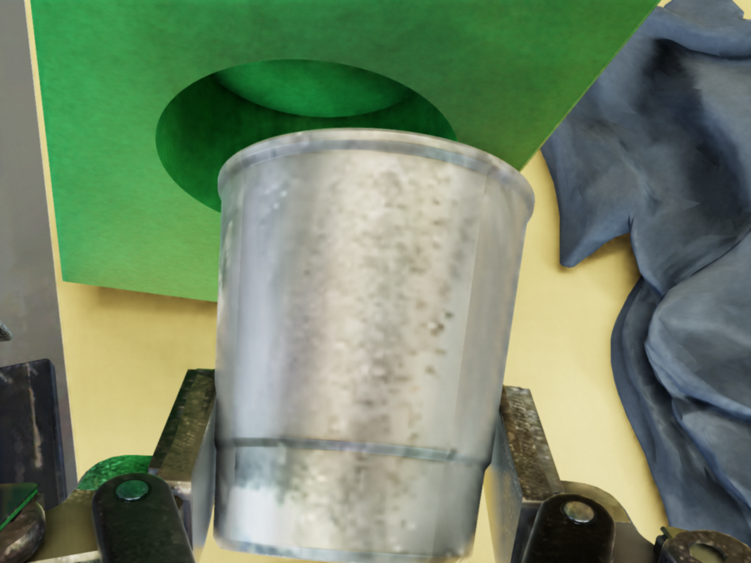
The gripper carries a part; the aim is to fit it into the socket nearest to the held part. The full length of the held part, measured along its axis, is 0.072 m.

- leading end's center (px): (375, 196)
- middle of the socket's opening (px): (308, 160)
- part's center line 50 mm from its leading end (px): (356, 440)
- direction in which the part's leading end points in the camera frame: [0.07, -0.96, 0.26]
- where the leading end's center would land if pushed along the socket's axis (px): (377, 139)
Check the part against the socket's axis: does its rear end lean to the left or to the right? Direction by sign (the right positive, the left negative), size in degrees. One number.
-2
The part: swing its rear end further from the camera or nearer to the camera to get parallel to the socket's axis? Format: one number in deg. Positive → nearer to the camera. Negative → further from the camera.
10
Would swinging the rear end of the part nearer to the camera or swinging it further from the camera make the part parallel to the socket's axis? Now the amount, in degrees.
nearer, 10°
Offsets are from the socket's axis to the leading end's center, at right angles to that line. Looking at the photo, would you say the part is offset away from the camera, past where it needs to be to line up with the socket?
No
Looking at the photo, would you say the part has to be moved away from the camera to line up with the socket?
Yes
